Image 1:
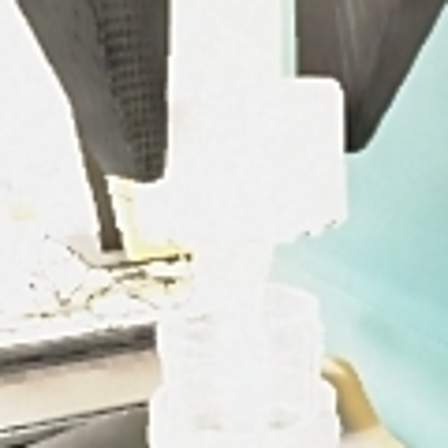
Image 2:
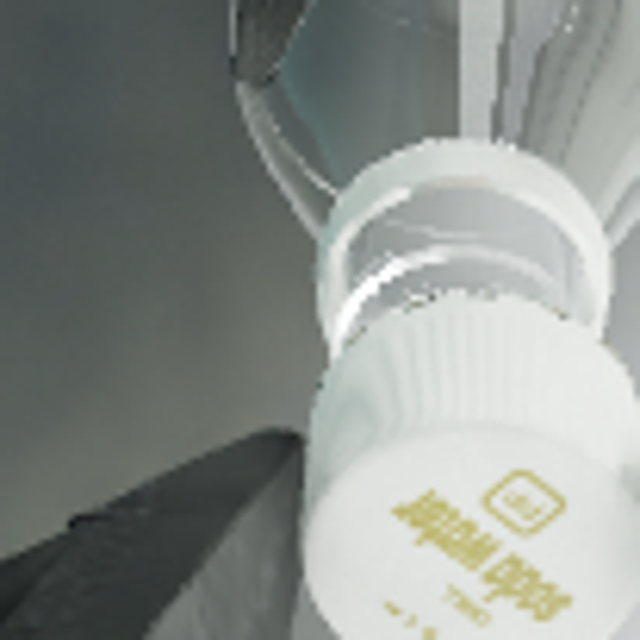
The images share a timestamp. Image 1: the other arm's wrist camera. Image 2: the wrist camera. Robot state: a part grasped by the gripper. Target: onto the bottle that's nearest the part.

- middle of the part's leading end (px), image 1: (240, 223)
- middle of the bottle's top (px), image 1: (238, 305)
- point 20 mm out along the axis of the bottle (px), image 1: (232, 173)
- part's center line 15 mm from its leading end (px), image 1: (233, 113)
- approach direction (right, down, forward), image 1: [0.06, 0.89, 0.44]
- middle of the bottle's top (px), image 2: (460, 388)
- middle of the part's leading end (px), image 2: (477, 432)
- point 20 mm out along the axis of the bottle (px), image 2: (456, 512)
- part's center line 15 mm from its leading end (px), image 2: (476, 538)
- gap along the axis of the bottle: 14 mm
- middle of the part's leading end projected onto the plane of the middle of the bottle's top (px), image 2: (478, 352)
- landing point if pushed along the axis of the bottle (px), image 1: (244, 313)

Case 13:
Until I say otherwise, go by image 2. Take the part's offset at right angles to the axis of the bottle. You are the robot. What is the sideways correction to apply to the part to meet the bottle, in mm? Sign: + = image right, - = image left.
-2 mm

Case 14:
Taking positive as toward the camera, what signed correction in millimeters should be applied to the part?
-4 mm

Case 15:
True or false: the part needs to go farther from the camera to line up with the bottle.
True
